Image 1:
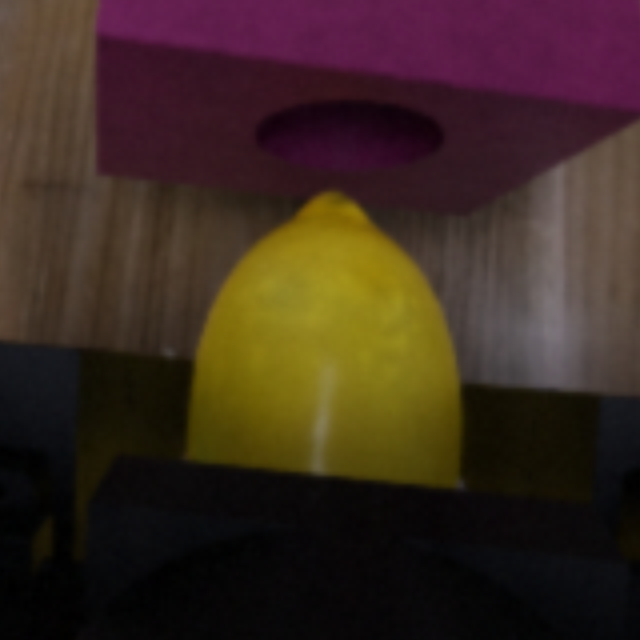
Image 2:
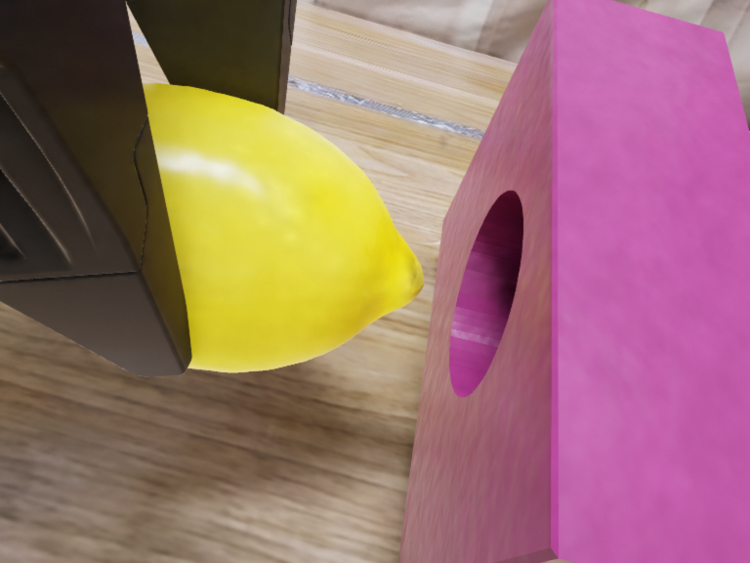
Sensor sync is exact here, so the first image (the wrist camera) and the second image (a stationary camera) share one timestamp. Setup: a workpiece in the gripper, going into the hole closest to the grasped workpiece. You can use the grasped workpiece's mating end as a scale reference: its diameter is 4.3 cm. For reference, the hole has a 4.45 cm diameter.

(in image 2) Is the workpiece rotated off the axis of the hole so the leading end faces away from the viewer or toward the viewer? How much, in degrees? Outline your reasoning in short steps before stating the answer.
If it were straight, the workpiece would be seen about 81° from end-on
It's seen about 83° from end-on
Its tail end leans 83 - 81 = 2° away from the viewer, so its leading end points toward the viewer
Answer: Toward, 2°

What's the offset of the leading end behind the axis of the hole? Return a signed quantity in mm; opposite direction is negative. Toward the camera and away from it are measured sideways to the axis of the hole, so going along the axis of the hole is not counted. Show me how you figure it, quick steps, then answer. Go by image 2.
Image 2: leading end at (423, 284), hole at (481, 293)
Image 1: leading end at (333, 191), hole at (347, 139)
Let g be the gap along the axis, d the offset away from image 2's camera, and s the offset downward in image 2
s ≈ 1.1 mm
In image 2 it looks 12.5 mm out along the axis: 0.97 g + 0.25 d = 12.5
In image 1 it looks -3.1 mm across the axis (right is positive): -0.77 d + 0.63 s = -3.1
Solving: g = 11.6 mm, d = 4.9 mm
Answer: 4.9

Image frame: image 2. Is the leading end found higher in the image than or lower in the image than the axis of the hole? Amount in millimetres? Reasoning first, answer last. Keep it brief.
Leading end at (423, 284), hole at (481, 293)
Gap along the axis ≈ 11.6 mm
Pushed straight in, it lands at (474, 297)
Its miss has a component of 5.3 px toward the bottom of the picture
Scale that way ≈ 4.65 px/mm
Offset = 5.3 / 4.65 = 1.1 mm
Answer: Lower, 1.1 mm

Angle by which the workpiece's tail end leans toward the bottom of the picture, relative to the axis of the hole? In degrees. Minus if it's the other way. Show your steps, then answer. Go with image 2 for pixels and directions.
Leading end at (423, 284)
50 mm back along its center line: (198, 230)
If it were straight, that would be at (196, 228)
The difference has a component of 1.6 px toward the bottom of the picture
At about 4.68 px/mm, that's 1.6 / 4.68 = 0.3 mm
Its tail end leans asin(0.3 / 50) = 0° that way
Answer: 0
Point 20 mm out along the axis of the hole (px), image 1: (346, 221)
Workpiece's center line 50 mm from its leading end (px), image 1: (322, 413)
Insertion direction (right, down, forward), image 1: [0.06, -0.94, 0.34]
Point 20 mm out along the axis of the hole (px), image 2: (389, 270)
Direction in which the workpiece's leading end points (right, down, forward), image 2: [0.97, 0.23, 0.03]
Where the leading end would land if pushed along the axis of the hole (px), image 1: (334, 145)
